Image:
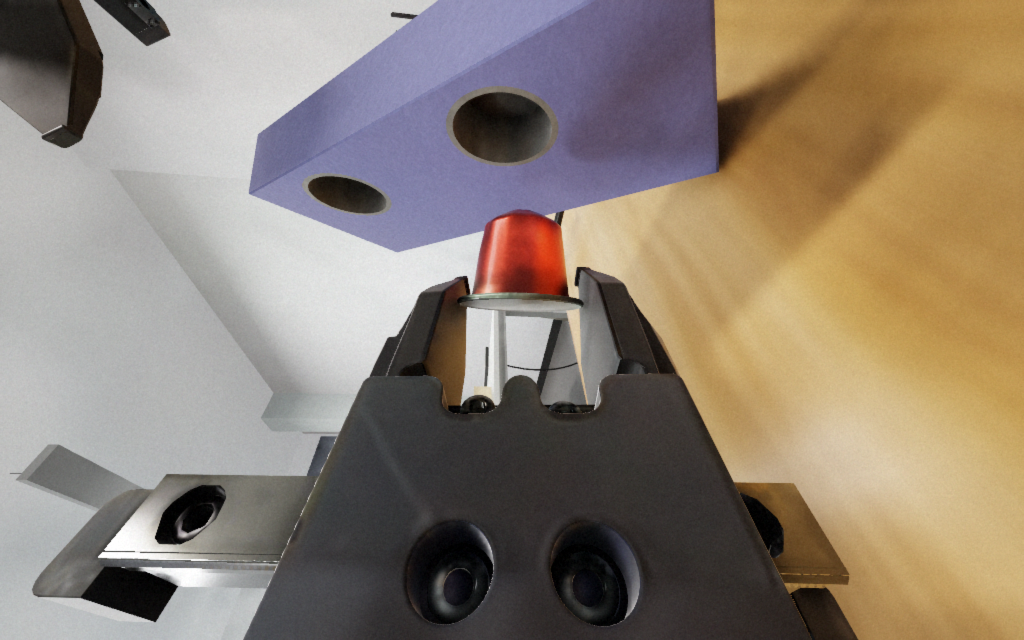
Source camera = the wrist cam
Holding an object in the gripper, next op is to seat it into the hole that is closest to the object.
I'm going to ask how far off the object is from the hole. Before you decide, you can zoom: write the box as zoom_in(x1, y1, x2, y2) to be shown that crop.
zoom_in(370, 40, 720, 390)
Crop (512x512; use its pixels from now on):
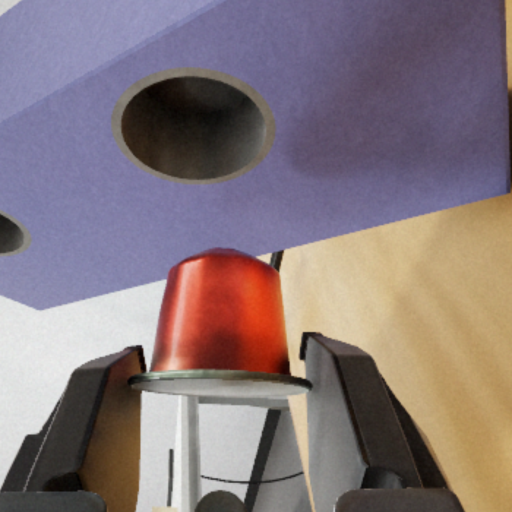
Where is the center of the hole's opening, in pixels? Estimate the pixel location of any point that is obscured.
(193, 135)
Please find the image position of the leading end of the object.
(223, 257)
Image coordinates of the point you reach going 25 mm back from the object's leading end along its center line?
(219, 378)
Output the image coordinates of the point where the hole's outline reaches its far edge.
(194, 179)
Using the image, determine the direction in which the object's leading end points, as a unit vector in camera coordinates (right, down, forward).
[0.03, -1.00, 0.06]
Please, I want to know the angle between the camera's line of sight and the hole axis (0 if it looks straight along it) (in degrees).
52°
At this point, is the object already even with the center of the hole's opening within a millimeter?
no
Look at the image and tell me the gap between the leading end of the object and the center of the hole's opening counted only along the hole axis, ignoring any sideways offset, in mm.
20 mm
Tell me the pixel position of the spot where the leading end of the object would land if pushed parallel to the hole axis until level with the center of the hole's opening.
(224, 171)
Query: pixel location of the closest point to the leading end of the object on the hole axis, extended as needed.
(191, 230)
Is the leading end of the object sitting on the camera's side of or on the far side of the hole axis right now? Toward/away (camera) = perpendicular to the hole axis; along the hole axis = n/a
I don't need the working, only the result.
far side
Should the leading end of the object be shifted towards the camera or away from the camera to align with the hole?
towards
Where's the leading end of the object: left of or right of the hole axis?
right
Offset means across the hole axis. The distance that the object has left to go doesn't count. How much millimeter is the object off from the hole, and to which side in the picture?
6 mm to the right
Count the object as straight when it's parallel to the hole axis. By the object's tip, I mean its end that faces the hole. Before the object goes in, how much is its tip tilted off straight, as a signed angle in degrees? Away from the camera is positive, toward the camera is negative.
-6°
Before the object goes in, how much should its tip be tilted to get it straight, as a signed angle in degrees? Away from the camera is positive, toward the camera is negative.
+6°
